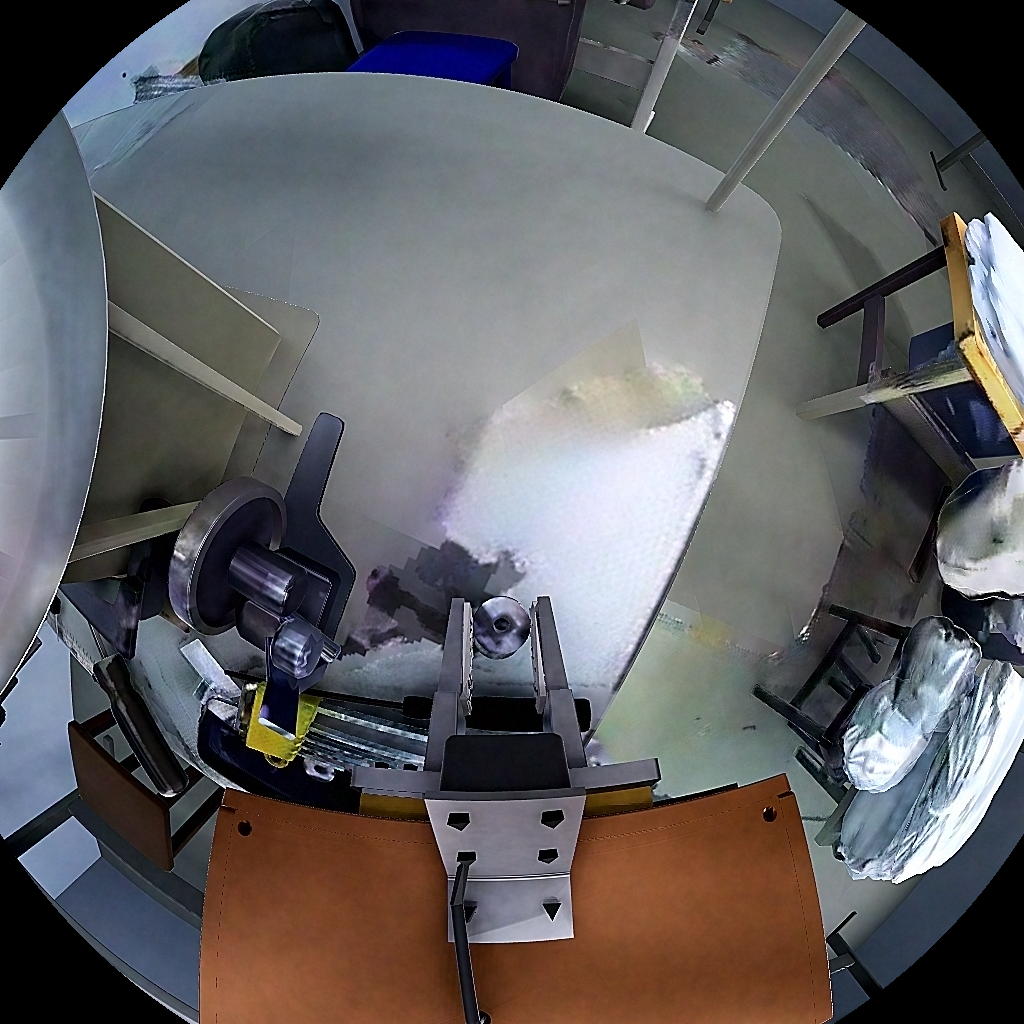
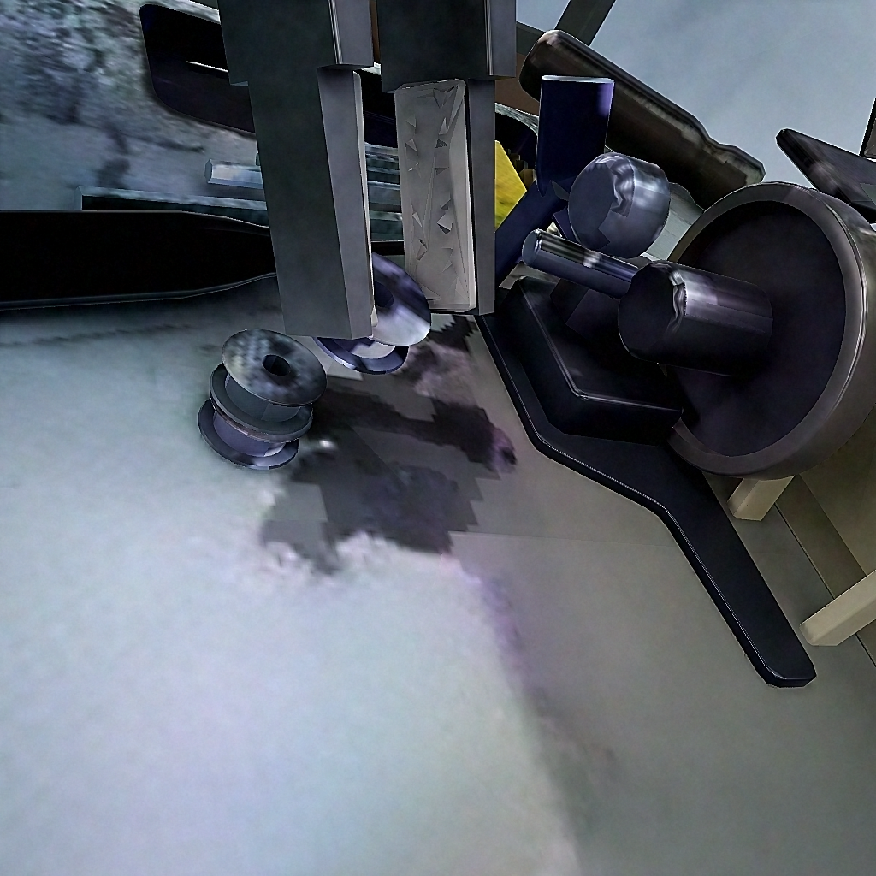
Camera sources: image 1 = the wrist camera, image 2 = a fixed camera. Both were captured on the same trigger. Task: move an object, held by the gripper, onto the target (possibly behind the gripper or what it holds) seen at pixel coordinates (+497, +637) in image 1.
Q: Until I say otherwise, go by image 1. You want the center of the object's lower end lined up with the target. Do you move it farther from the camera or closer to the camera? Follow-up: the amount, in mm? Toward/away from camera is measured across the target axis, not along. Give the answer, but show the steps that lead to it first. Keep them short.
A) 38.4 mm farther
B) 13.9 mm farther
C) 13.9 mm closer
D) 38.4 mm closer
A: Image 1: leading end at (501, 623), target at (497, 637)
Image 2: leading end at (354, 326), target at (276, 365)
Let g be the gap along the axis, d the offset away from image 1's camera, and s the offset to the right in image 1
s ≈ 1.7 mm
In image 1 it looks -6.0 mm out along the axis: 0.31 g + 0.95 d - 0.01 s = -6.0
In image 2 it looks 12.2 mm out along the axis: 0.79 g + 0.39 d - 0.47 s = 12.2
Solving: g = 23.3 mm, d = -13.9 mm
Answer: B

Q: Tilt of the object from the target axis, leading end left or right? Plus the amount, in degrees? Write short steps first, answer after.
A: Leading end at (501, 623)
10 mm back along its center line: (501, 626)
If it were straight, that would be at (501, 630)
The difference has a component of 0.1 px left
At about 2.68 px/mm, that's 0.1 / 2.68 = 0.0 mm
Its tail end leans asin(0.0 / 10) = 0° that way
Answer: 0°

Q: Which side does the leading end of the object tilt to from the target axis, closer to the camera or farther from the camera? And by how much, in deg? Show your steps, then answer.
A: If it were straight, the object would be seen about 16° from end-on
It's seen about 7° from end-on
Its tail end leans 16 - 7 = 9° closer to the camera, so its leading end points farther from the camera
Answer: 9° farther
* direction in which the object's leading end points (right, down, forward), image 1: [-0.03, 0.14, 0.99]
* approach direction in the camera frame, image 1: [-0.03, -0.02, 1.00]
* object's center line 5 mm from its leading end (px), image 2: (367, 308)
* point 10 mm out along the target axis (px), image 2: (293, 327)
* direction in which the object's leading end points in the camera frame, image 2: [-0.52, 0.55, 0.65]
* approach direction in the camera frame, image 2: [-0.43, 0.68, 0.60]
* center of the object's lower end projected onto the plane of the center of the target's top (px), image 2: (308, 415)
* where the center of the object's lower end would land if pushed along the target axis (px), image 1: (501, 608)

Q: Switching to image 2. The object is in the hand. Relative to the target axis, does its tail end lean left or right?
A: right
